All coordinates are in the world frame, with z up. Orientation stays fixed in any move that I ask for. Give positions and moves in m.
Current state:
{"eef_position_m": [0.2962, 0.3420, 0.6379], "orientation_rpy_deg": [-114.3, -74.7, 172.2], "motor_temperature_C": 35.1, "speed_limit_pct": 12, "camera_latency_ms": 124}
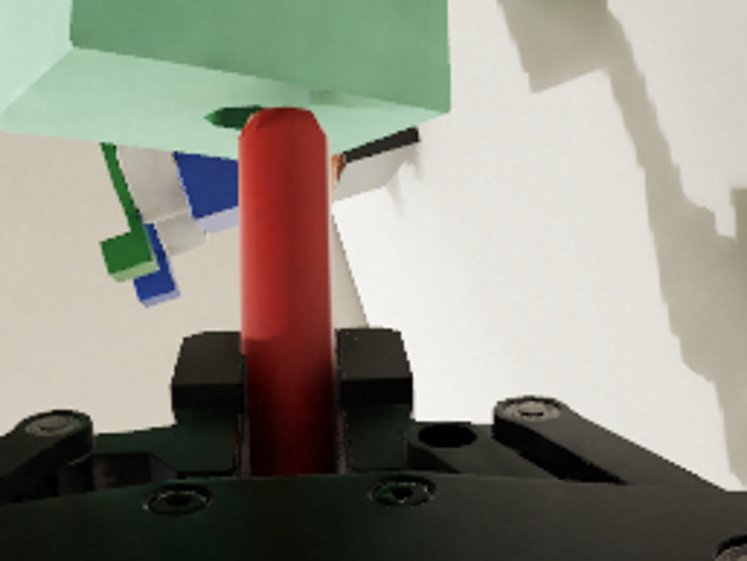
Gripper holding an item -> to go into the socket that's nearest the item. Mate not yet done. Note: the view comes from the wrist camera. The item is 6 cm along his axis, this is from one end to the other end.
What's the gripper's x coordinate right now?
0.2962
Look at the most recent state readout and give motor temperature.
35.1 C
